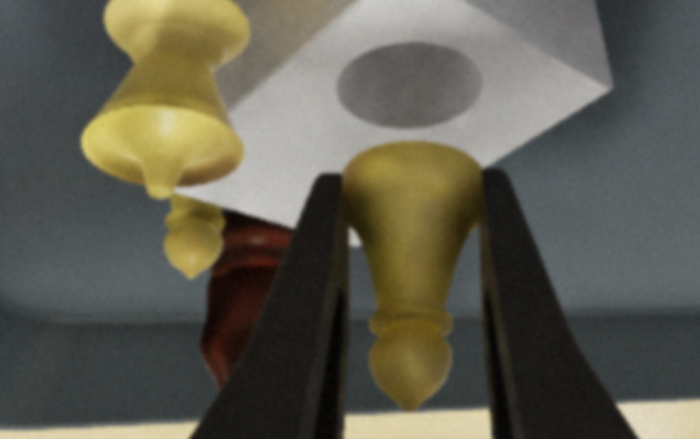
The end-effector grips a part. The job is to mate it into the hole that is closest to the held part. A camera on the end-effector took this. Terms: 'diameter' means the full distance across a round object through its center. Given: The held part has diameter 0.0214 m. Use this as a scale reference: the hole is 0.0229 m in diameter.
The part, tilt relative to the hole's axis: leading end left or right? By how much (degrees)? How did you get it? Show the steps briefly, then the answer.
Leading end at [414, 178]
30 mm back along its center line: [410, 377]
If it were straight, that would be at [427, 377]
The difference has a component of 16.6 px left
At about 7.8 px/mm, that's 16.6 / 7.8 = 2.1 mm
Its rear end leans asin(2.1 / 30) = 4° that way, so its leading end points right
Answer: right, 4°
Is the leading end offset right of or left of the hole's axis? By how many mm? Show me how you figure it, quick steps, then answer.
Leading end at [414, 178], hole at [410, 88]
Gap along the axis ≈ 16.6 mm
Pushed straight in, it lands at [408, 88]
Its miss has a component of 2.0 px left
Scale that way ≈ 6.39 px/mm
Offset = 2.0 / 6.39 = 0.3 mm
Answer: left, 0.3 mm
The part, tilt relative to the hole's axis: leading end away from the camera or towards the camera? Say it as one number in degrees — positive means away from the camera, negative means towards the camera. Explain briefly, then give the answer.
If it were straight, the part would be seen about 59° from end-on
It's seen about 59° from end-on
Its rear end leans 59 - 59 = 0°
Answer: 0
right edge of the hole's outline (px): [482, 84]
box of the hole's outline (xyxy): [336, 42, 482, 128]
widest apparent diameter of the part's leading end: 146 px
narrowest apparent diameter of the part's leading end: 75 px
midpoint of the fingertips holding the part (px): [413, 189]
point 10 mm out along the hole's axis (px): [413, 141]
